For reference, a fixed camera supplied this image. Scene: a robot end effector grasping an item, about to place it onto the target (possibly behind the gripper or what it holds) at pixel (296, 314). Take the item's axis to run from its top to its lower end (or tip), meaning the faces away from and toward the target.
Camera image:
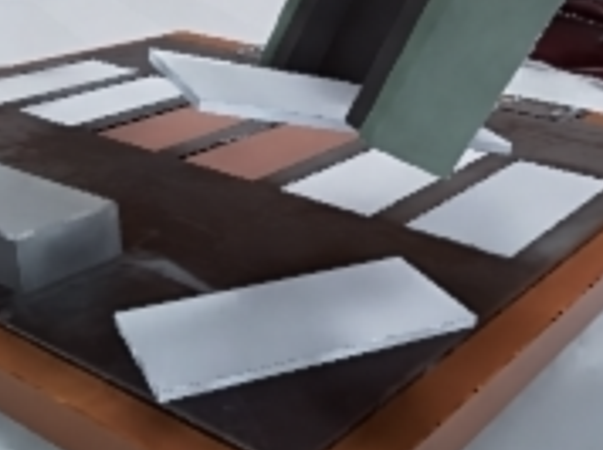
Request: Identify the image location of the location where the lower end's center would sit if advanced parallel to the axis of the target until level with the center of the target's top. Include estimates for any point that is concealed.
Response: x=329, y=288

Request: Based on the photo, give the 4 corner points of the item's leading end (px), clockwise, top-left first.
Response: x=148, y=59, x=430, y=105, x=509, y=154, x=198, y=110

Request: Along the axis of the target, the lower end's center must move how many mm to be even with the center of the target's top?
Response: 45 mm

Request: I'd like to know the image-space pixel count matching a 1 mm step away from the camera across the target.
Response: 2.1

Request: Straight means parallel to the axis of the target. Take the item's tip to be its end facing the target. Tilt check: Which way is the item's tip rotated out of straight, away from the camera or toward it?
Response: The tip is rotated 3.0° toward the camera.

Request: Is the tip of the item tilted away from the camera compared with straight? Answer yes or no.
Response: no

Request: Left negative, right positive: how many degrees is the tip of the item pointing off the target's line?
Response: -14.0°

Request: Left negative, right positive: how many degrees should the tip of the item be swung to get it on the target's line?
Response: 14.0°

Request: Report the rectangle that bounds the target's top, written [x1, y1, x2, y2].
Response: [112, 255, 478, 394]

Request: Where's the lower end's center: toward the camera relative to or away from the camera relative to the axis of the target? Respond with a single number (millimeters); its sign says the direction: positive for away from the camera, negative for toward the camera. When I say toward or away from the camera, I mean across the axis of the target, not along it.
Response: +13

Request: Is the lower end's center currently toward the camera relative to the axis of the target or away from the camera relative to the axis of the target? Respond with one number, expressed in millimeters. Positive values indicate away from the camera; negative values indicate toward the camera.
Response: +13

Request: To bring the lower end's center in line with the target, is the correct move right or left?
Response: Left

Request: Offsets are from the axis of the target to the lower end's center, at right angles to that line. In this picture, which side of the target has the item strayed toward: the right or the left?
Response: It has strayed toward the right.

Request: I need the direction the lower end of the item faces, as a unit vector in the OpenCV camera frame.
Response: [-0.26, 0.90, 0.36]

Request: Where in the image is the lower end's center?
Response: x=333, y=107

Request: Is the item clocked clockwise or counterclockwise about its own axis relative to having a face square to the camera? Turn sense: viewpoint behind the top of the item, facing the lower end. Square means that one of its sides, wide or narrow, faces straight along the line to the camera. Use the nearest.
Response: Counterclockwise
